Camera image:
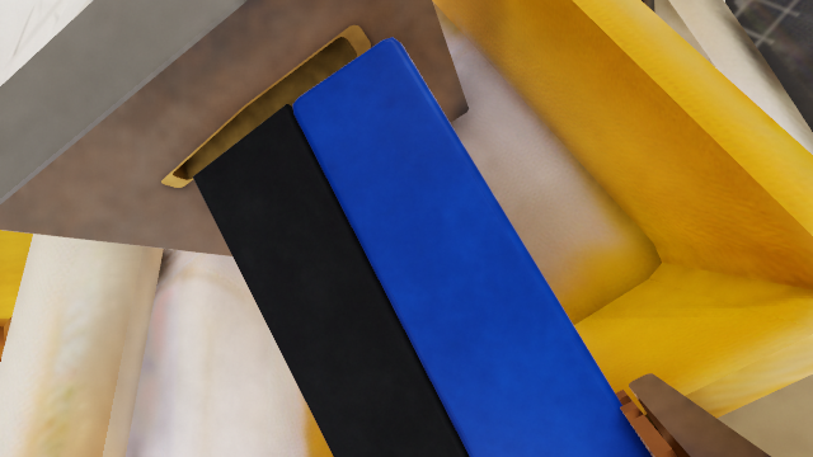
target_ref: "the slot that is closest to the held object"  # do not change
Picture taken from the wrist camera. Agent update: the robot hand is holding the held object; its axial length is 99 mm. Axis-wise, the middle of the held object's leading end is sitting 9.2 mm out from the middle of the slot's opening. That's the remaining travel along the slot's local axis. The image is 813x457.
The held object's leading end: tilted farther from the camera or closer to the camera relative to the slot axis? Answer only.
closer
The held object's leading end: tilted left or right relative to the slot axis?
left
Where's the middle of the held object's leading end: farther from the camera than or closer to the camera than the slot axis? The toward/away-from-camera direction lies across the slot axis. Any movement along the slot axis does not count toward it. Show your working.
Leading end at (286, 111), slot at (258, 115)
Gap along the axis ≈ 9.2 mm
Pushed straight in, it lands at (270, 75)
Its miss has a component of 34.0 px closer to the camera
Scale that way ≈ 3.65 px/mm
Offset = 34.0 / 3.65 = 9.3 mm
Answer: closer
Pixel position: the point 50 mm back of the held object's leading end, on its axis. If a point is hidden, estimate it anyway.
(416, 355)
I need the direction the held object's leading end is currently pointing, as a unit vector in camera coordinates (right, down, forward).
[-0.48, -0.87, 0.13]
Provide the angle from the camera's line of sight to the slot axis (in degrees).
50°
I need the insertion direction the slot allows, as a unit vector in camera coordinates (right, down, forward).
[-0.44, -0.85, 0.29]
